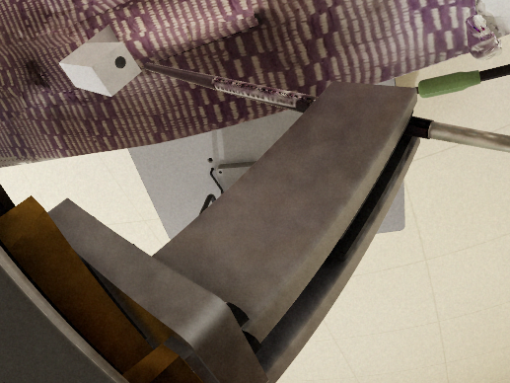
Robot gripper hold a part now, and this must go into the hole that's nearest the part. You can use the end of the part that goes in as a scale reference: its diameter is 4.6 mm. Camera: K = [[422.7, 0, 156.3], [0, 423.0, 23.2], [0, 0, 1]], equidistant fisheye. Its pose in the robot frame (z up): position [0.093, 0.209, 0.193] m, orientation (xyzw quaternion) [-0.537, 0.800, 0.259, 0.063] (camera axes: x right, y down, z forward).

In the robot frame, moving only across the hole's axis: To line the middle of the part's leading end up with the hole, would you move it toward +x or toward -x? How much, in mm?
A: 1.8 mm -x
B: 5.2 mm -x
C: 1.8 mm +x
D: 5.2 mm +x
D
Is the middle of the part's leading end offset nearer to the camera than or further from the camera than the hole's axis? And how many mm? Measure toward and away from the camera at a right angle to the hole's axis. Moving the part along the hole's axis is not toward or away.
Further, 8.4 mm
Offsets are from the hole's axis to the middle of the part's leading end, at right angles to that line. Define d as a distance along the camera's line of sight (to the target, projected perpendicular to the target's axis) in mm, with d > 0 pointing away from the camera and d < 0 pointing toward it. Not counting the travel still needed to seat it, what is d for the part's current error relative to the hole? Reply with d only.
8.4
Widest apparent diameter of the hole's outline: 11 px
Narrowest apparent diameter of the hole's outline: 10 px
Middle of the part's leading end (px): (145, 65)
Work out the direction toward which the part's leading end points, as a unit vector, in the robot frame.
[0.11, 0.84, -0.54]
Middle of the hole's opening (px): (120, 62)
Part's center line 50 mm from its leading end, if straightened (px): (206, 70)
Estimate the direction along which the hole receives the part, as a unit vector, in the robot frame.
[0.00, 0.84, -0.55]
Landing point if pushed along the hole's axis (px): (135, 65)
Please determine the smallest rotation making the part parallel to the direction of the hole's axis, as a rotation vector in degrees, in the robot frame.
[-1, 3, 5]
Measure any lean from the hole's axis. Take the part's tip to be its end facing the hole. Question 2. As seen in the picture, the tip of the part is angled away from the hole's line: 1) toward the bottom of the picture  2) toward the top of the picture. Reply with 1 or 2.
2
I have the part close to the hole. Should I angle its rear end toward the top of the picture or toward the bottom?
Top
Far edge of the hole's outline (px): (125, 62)
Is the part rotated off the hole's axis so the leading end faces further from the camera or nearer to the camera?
Nearer
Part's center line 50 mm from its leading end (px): (212, 82)
